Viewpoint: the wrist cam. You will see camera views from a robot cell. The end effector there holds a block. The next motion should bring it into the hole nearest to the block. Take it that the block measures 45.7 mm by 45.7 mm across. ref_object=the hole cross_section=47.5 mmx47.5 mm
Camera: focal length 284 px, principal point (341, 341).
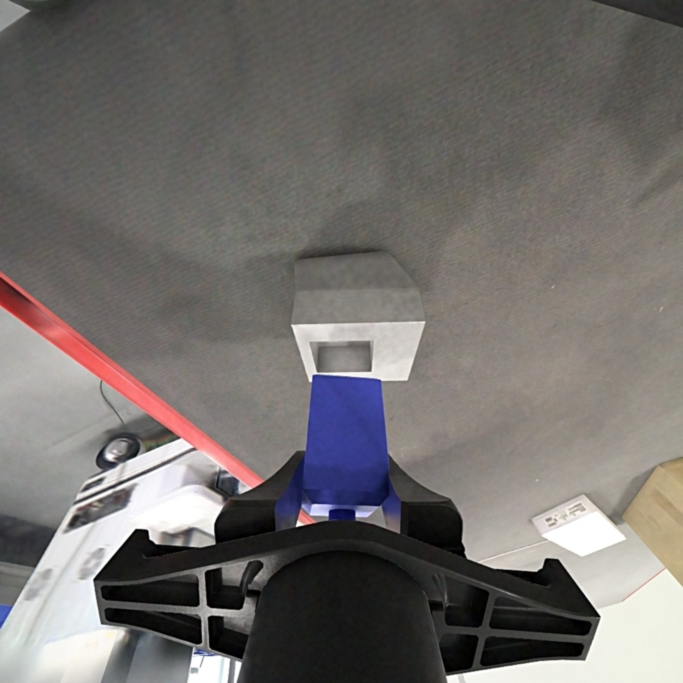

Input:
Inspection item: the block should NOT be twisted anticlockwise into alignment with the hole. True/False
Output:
False
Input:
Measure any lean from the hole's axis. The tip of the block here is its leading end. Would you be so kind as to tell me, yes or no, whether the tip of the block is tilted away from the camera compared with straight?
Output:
Yes
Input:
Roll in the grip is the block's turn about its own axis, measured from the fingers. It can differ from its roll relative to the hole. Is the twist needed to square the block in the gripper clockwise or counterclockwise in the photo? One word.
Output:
counterclockwise
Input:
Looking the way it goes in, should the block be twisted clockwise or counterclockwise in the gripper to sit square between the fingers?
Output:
It should be twisted counterclockwise in the gripper.
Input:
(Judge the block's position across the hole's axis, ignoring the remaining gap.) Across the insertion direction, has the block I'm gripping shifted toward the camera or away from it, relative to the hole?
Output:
It has shifted toward the camera.
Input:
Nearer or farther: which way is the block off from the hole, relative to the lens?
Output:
Nearer
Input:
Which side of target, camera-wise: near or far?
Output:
Near.
